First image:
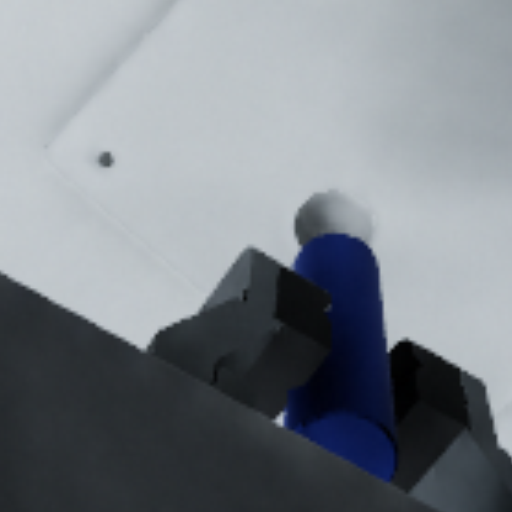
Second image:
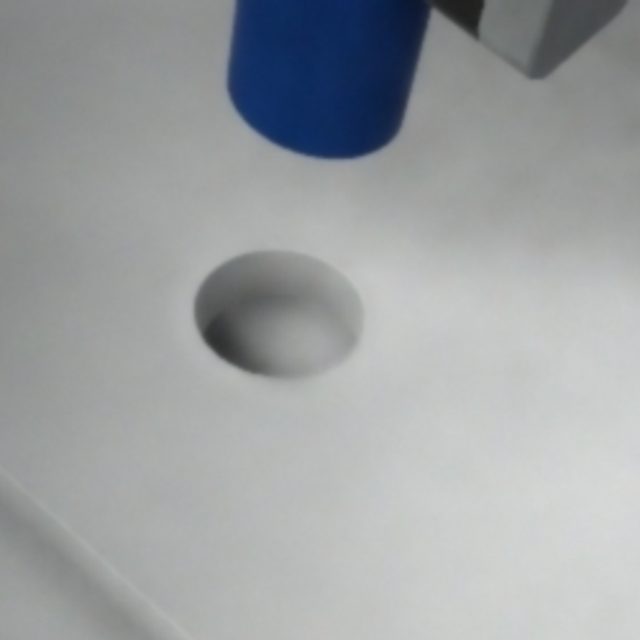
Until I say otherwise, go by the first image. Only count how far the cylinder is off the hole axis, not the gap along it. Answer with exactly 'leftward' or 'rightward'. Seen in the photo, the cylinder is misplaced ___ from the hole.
rightward
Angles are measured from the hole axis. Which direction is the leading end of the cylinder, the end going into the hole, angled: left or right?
left
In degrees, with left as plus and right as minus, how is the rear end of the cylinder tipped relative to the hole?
-7°
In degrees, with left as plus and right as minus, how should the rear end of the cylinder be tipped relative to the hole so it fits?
+7°
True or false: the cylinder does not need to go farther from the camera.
False
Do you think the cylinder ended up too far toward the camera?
Yes
